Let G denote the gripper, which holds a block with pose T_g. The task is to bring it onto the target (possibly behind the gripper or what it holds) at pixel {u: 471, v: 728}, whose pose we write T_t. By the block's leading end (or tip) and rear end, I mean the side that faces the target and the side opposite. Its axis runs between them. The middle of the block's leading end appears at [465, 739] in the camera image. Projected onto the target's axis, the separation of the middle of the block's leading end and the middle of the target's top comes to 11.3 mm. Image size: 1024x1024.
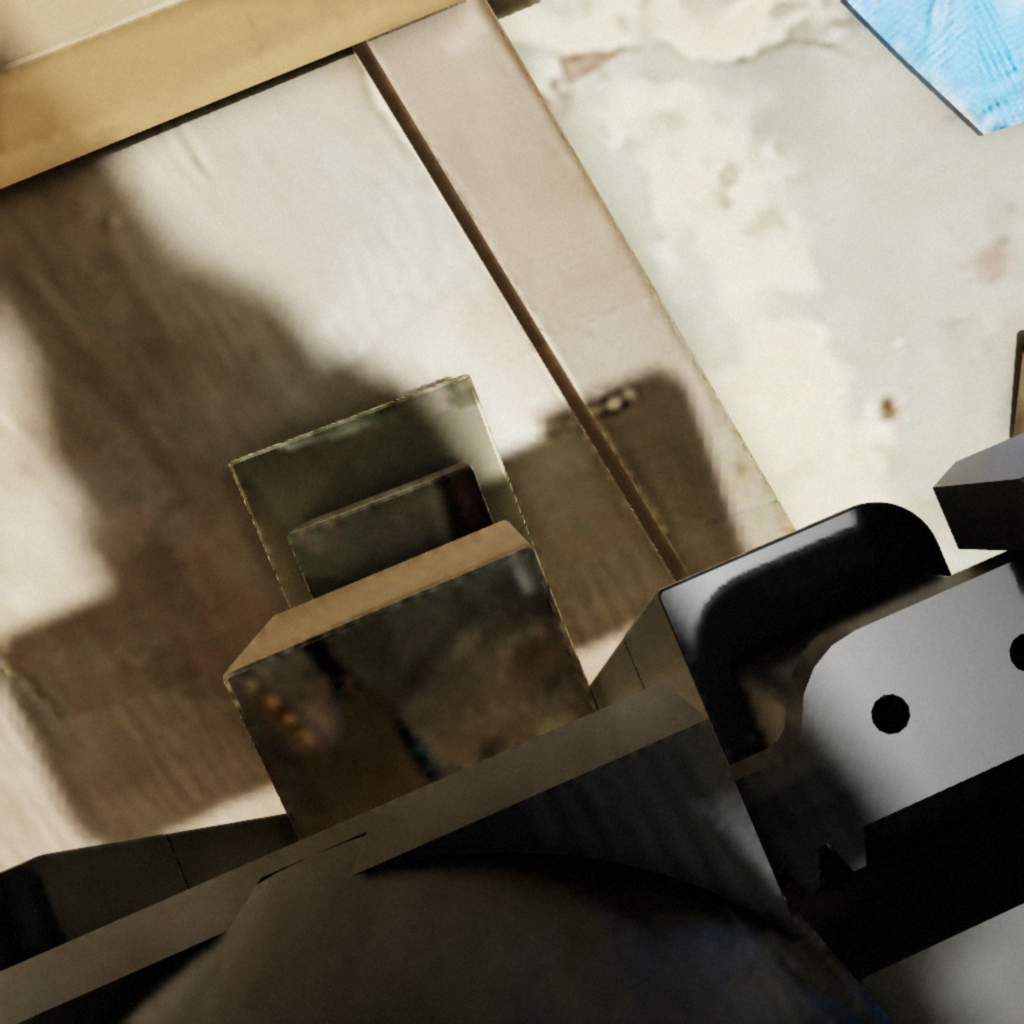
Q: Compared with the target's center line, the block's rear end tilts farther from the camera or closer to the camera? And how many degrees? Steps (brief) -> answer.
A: If it were straight, the block would be seen about 23° from end-on
It's seen about 23° from end-on
Its rear end leans 23 - 23 = 0°
Answer: 0 deg
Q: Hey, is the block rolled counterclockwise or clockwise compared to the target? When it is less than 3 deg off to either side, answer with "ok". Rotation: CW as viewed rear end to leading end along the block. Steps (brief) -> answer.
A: Across its leading end, its midline runs from [349, 789] to [577, 690]
Matched to the target, that would run from [348, 787] to [578, 693]
So it's rolled about 1° counterclockwise
Answer: ok
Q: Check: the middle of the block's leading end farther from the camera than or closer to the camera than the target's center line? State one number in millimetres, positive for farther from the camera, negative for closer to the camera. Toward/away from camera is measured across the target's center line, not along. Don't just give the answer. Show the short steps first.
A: Leading end at [465, 739], target at [471, 728]
Gap along the axis ≈ 11.3 mm
Pushed straight on, it lands at [462, 719]
Its miss has a component of 10.9 px closer to the camera
Scale that way ≈ 4.31 px/mm
Offset = 10.9 / 4.31 = 2.5 mm
Answer: -2.5
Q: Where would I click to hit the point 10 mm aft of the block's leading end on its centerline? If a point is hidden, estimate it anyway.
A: [467, 760]
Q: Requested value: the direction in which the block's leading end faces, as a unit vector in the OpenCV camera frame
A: [-0.11, -0.10, 0.99]
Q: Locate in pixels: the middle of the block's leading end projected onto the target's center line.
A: [474, 749]
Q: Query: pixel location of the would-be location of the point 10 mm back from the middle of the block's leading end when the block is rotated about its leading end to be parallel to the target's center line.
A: [468, 760]
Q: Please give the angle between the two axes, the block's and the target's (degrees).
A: 1 deg
